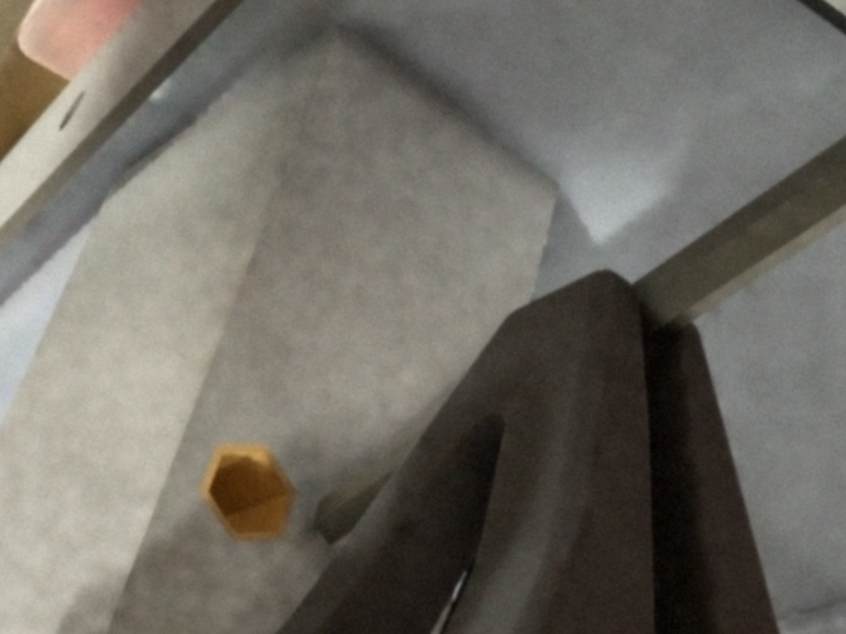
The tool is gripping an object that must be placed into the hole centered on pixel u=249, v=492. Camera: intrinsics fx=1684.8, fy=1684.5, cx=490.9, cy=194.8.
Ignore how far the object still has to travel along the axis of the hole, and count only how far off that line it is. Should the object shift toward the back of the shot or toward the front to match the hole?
Toward the front
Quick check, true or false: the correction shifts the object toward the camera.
True
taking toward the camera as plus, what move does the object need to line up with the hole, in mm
+7.5 mm
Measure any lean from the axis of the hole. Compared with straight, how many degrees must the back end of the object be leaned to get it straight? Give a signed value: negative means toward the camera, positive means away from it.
-6°
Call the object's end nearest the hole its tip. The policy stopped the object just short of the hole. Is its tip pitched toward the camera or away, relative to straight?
Its tip is pitched toward the camera.
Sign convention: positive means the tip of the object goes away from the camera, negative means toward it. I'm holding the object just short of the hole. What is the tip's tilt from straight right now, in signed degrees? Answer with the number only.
-6
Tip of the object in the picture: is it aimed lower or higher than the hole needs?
lower
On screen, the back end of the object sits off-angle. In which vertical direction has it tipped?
Up
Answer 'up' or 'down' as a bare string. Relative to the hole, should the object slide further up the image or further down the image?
up
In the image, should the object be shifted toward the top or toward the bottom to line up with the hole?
Toward the top
